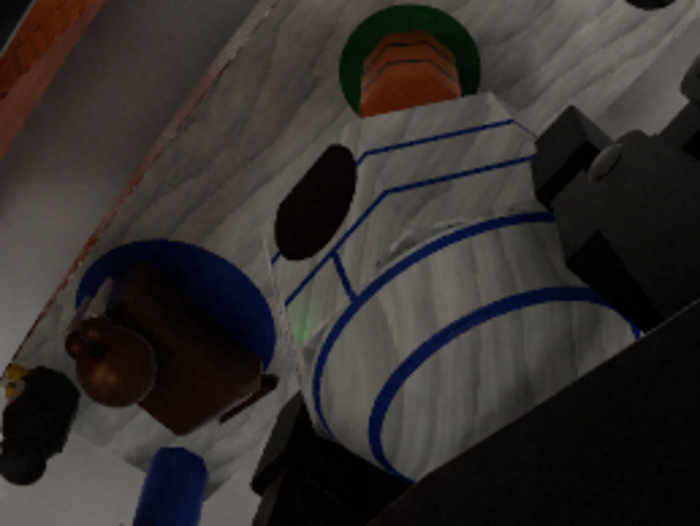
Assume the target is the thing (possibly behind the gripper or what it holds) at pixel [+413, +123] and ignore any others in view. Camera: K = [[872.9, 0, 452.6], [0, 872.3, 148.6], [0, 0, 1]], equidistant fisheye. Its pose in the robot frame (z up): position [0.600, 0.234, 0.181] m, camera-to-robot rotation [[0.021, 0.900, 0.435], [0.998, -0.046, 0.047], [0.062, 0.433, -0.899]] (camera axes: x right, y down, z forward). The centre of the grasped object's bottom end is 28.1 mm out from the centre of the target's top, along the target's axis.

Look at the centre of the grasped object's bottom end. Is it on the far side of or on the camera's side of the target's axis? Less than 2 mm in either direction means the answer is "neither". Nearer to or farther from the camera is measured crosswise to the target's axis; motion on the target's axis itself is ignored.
Far side
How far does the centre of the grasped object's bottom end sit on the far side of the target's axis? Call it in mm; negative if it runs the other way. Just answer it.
2.5
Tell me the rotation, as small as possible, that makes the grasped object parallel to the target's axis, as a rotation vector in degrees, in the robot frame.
[17, -10, 0]
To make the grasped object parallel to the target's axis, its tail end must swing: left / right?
Left
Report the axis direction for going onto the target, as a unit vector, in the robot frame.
[0.00, 0.00, -1.00]
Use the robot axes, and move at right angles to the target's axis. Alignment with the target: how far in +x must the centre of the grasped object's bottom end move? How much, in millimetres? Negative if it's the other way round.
-2.4
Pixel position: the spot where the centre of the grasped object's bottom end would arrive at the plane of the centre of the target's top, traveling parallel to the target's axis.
(419, 138)
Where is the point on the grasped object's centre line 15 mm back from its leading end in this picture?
(472, 325)
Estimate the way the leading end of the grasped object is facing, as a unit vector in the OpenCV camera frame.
[-0.35, -0.55, 0.76]
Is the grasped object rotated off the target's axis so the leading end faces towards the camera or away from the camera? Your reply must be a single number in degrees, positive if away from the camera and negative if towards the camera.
-10
